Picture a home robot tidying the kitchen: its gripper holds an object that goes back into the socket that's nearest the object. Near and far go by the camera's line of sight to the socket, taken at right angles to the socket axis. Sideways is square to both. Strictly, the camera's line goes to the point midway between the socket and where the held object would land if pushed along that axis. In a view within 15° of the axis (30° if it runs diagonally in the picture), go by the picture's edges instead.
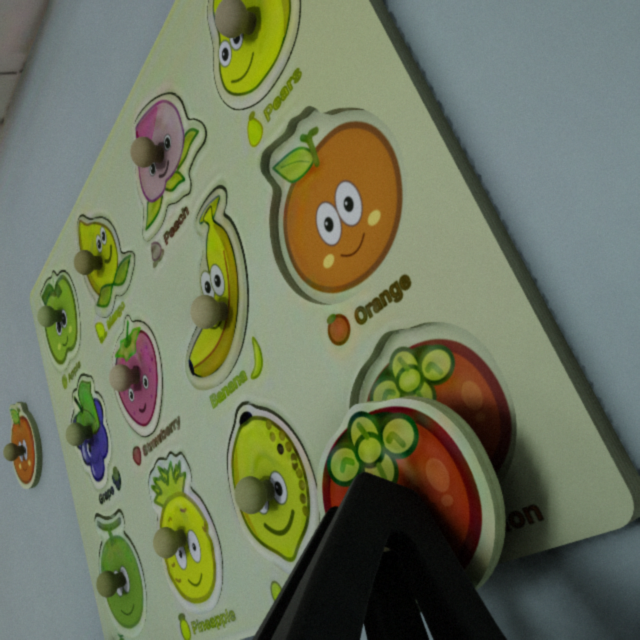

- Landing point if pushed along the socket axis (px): (446, 485)
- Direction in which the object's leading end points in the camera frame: [0.74, -0.05, 0.67]
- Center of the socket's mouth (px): (423, 422)
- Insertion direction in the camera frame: [0.75, -0.04, 0.66]
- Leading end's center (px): (403, 500)
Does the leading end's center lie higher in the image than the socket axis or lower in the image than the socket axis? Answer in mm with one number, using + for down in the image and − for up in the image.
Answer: 16.1
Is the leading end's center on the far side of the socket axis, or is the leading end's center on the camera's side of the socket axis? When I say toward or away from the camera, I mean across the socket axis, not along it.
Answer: Camera's side
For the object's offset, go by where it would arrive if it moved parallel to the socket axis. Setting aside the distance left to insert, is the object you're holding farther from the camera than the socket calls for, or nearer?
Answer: Nearer
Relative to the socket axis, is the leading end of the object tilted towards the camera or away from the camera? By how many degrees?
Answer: 0°
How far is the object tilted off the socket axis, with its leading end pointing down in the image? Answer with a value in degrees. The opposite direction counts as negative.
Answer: -1
